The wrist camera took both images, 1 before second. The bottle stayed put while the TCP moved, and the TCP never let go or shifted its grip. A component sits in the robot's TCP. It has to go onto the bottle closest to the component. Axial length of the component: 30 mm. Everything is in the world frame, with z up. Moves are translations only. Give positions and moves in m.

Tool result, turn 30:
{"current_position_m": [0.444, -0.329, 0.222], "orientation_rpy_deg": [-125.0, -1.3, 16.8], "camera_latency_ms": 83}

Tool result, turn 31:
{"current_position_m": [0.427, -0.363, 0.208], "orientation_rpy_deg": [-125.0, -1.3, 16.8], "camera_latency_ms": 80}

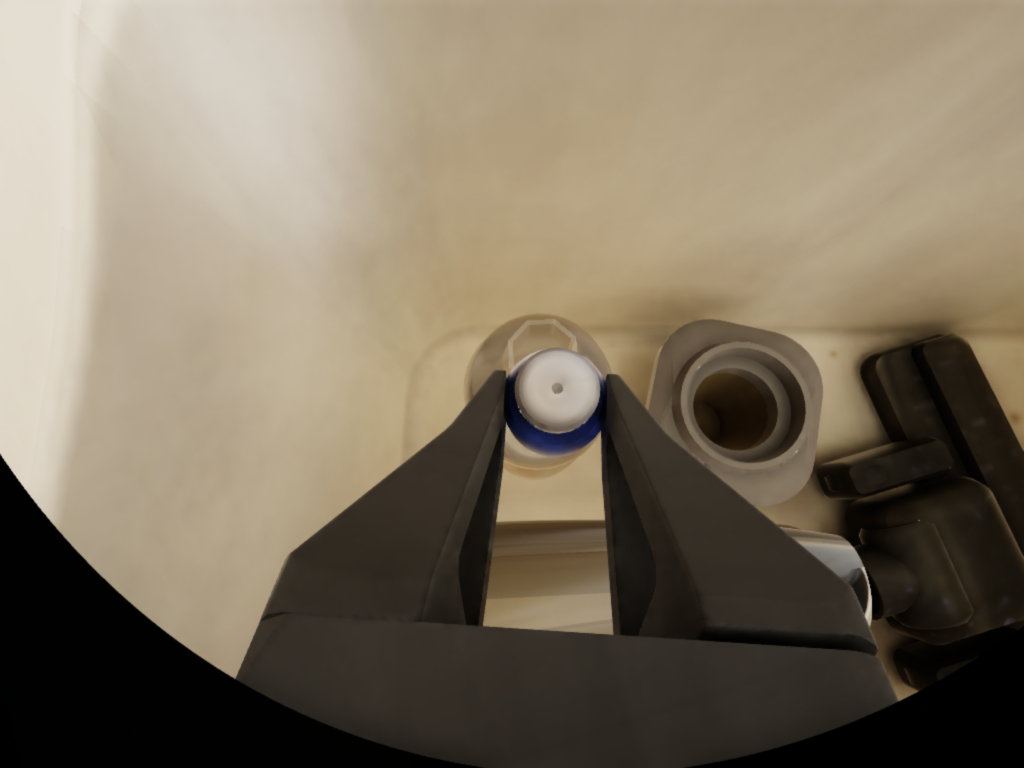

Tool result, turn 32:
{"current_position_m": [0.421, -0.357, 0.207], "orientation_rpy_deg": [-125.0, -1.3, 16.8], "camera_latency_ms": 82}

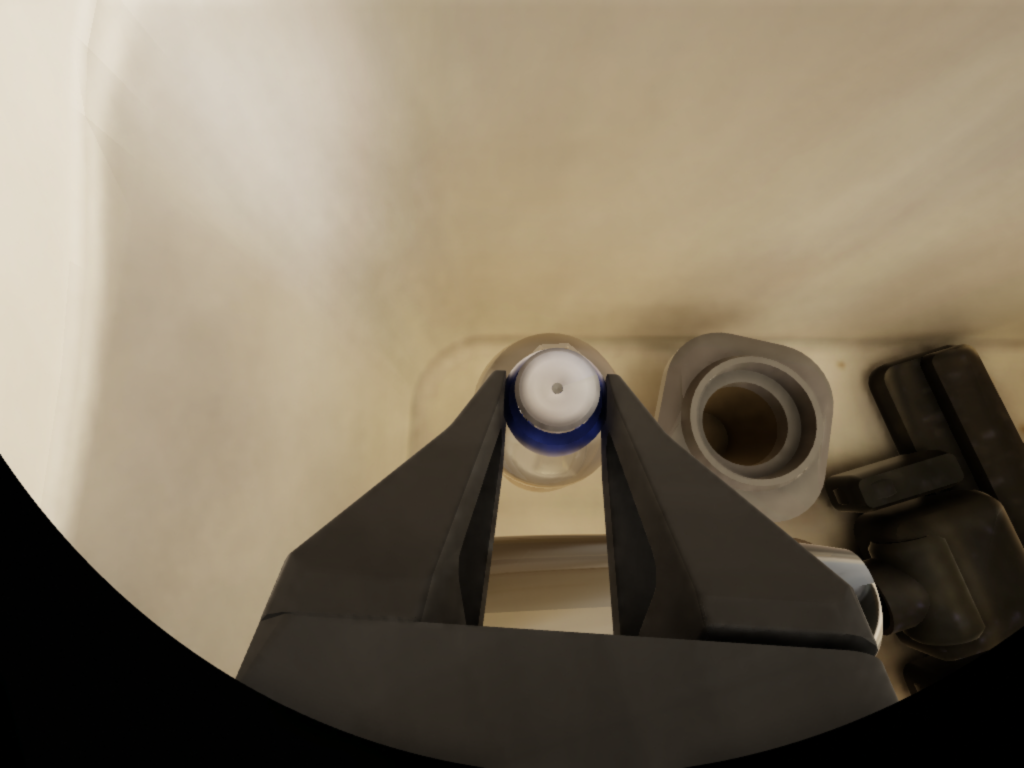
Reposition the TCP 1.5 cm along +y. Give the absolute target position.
[0.421, -0.342, 0.207]
